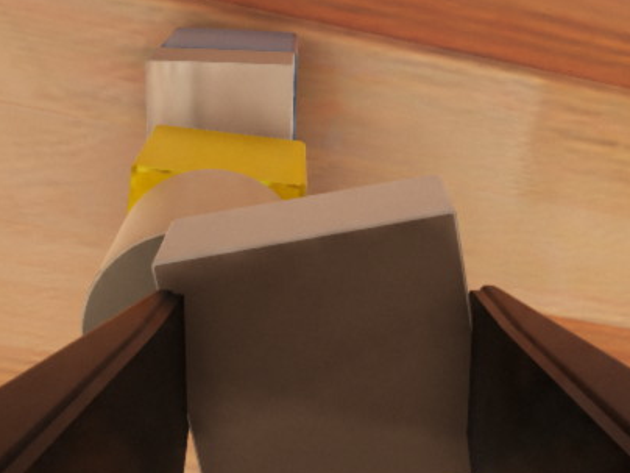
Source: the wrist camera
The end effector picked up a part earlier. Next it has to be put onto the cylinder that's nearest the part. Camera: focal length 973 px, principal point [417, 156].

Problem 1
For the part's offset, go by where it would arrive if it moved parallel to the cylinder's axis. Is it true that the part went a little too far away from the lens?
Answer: No

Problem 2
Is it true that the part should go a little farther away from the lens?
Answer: Yes

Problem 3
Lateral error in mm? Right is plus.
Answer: 16 mm

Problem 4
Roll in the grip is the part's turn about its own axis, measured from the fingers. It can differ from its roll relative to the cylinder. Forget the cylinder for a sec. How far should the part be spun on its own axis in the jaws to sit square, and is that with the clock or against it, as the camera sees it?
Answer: 11 degrees with the clock
